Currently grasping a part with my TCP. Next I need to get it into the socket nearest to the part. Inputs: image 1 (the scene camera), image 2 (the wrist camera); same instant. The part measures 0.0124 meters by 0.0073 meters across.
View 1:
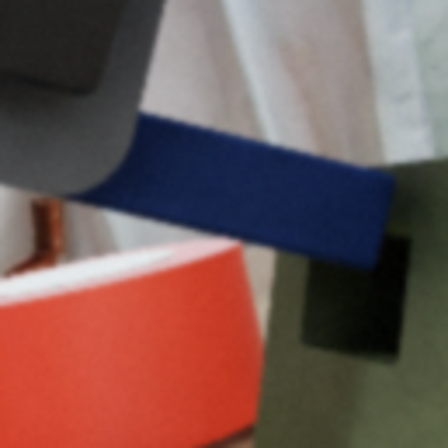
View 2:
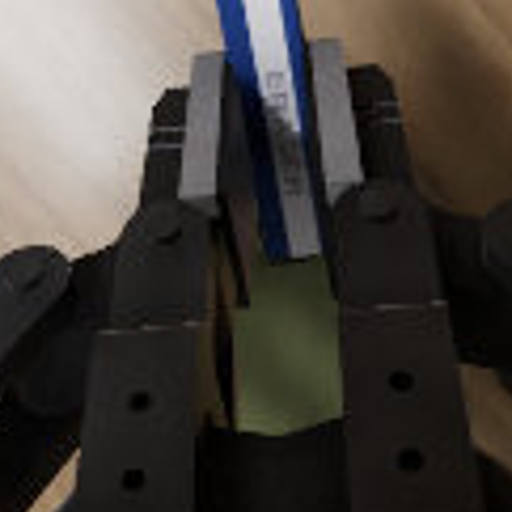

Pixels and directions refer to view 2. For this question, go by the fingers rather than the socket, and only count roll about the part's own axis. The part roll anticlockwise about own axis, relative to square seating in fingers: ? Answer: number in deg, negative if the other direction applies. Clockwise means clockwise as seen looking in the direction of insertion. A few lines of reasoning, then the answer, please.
Across its leading end, its midline runs from (266, 245) to (335, 239)
Square in the fingers, that would run from (266, 246) to (335, 239)
So it's rolled about 1° clockwise
Answer: -1
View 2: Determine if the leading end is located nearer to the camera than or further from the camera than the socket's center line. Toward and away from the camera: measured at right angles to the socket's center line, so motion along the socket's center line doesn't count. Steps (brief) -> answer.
View 2: leading end at (300, 242), socket at (298, 227)
View 1: leading end at (349, 218), socket at (351, 288)
Let g be the gap along the axis, d the offset away from view 2's camera, and s the offset to the right in view 2
s ≈ -0.1 mm
In view 2 it looks -2.7 mm out along the axis: 0.78 g + 0.63 d = -2.7
In view 1 it looks -5.3 mm across the axis (down is positive): 1.0 d + 0.03 s = -5.3
Solving: g = 0.8 mm, d = -5.3 mm
Answer: Nearer
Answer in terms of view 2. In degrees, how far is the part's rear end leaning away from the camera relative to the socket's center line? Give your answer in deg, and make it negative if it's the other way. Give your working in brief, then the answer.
If it were straight, the part would be seen about 51° from end-on
It's seen about 46° from end-on
Its rear end leans 51 - 46 = 5° nearer to the camera, so its leading end points further from the camera
Answer: -5
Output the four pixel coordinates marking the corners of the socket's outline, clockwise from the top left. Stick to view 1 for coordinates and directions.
(313, 223), (413, 220), (397, 367), (299, 343)
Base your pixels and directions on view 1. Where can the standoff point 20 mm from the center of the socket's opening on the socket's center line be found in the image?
(104, 253)
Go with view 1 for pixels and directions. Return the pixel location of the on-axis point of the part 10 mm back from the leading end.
(230, 189)
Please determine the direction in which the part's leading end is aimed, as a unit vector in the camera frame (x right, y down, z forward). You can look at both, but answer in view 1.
[0.96, 0.23, 0.13]
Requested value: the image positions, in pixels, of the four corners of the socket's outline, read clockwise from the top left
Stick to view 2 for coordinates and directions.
(255, 216), (336, 203), (343, 239), (259, 252)
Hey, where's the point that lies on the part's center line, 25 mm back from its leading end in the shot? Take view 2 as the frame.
(281, 134)
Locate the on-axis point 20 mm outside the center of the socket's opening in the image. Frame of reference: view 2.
(282, 138)
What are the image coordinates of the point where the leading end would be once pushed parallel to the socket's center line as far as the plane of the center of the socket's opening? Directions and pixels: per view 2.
(301, 246)
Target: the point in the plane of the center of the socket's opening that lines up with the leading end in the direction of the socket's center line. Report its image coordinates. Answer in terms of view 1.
(359, 220)
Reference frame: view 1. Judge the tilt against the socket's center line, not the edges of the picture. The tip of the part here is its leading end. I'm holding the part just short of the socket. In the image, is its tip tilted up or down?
Down
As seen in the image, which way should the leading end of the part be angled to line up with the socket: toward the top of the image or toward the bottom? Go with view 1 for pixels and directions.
top
